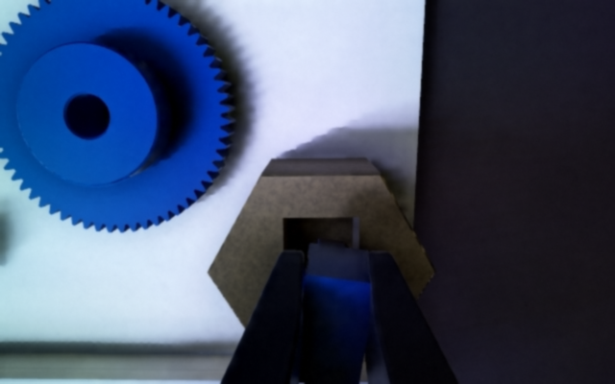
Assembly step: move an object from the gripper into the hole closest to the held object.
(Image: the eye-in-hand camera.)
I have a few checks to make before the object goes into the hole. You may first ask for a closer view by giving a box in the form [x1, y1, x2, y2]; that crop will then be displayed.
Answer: [260, 194, 450, 384]
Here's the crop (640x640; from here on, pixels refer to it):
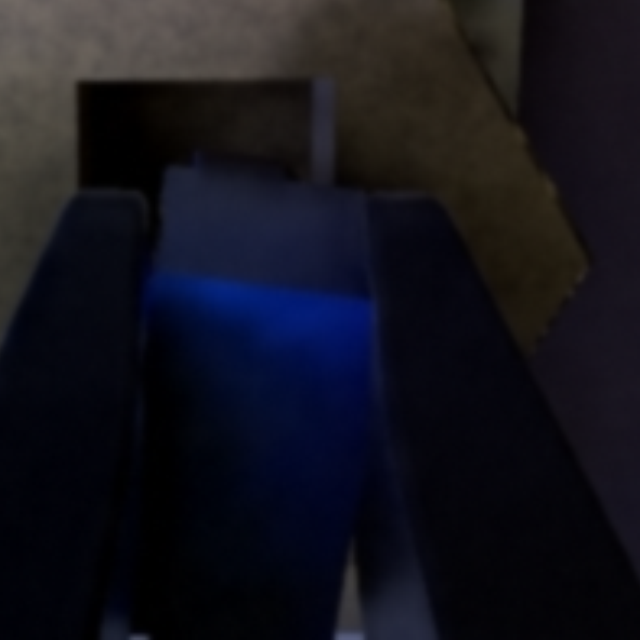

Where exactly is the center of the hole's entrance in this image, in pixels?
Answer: [206, 264]

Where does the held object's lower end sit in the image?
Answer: [238, 269]

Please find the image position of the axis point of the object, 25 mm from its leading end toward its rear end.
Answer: [245, 463]

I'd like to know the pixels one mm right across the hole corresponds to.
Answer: 14.7

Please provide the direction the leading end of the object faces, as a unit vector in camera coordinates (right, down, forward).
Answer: [0.04, -0.23, 0.97]

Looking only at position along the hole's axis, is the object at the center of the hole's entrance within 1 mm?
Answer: yes

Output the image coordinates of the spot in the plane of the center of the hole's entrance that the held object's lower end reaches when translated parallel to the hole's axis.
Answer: [238, 265]

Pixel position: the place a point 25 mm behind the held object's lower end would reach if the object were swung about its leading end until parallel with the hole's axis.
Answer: [259, 447]

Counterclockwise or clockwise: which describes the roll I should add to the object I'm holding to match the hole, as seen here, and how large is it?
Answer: Counterclockwise, 8°.

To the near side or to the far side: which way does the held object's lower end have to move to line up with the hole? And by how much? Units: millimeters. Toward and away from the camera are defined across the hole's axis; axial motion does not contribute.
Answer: near side, 0.2 mm

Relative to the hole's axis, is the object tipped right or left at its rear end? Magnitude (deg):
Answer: left, 2 degrees

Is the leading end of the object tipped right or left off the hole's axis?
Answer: right

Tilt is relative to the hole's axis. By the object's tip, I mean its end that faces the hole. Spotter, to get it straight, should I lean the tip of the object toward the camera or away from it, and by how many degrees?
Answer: Away from the camera, 2°

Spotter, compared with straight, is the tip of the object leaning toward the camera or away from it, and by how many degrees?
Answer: Toward the camera, 2°
